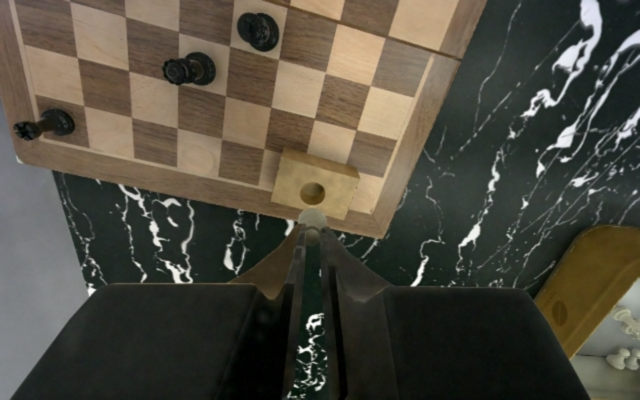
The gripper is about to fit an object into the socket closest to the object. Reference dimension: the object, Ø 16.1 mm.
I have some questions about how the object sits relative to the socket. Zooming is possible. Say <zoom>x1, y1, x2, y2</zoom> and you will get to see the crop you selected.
<zoom>250, 160, 360, 270</zoom>
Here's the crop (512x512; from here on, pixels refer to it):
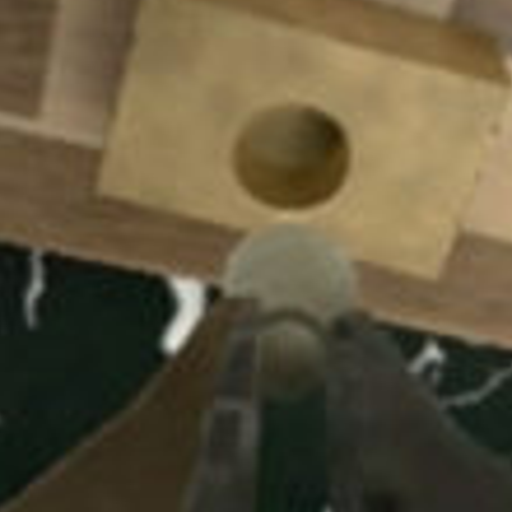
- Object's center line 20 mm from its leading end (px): (287, 359)
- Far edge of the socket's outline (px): (290, 211)
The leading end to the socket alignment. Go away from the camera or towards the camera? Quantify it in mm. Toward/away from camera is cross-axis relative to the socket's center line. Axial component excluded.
Away, 1.8 mm
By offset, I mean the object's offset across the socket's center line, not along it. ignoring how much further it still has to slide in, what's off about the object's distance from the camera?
it's too close
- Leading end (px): (290, 281)
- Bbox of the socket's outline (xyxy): [231, 103, 351, 211]
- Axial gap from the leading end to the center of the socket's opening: 38.2 mm
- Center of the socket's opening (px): (291, 158)
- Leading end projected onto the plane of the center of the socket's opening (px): (292, 147)
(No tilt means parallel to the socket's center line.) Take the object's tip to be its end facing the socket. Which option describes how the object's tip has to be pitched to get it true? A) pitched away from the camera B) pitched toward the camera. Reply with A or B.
B
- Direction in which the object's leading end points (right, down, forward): [-0.01, -0.35, 0.94]
